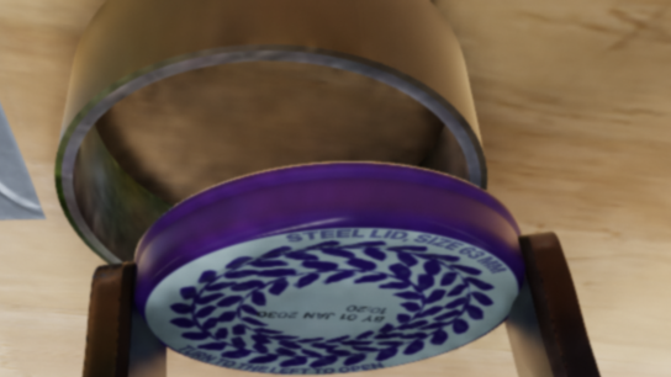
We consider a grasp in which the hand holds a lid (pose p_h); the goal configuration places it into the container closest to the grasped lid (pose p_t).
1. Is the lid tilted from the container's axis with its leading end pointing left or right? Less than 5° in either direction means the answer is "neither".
neither
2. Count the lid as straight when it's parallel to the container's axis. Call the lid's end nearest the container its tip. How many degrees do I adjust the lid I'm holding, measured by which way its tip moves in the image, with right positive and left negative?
2°
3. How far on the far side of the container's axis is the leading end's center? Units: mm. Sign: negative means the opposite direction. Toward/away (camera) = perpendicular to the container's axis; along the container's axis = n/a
-5.6
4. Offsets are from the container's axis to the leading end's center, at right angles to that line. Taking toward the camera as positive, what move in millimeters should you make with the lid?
-5.6 mm
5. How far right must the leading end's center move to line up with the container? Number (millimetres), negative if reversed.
-9.8
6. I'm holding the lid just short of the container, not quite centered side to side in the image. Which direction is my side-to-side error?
Rightward.
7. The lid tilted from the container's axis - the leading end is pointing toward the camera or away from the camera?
toward
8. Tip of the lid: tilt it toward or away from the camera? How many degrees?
Away, 5°
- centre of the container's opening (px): (274, 208)
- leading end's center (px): (328, 268)
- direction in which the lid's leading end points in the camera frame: [-0.05, -0.87, 0.50]
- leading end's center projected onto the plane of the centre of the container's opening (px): (324, 190)
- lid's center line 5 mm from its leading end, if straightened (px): (329, 292)
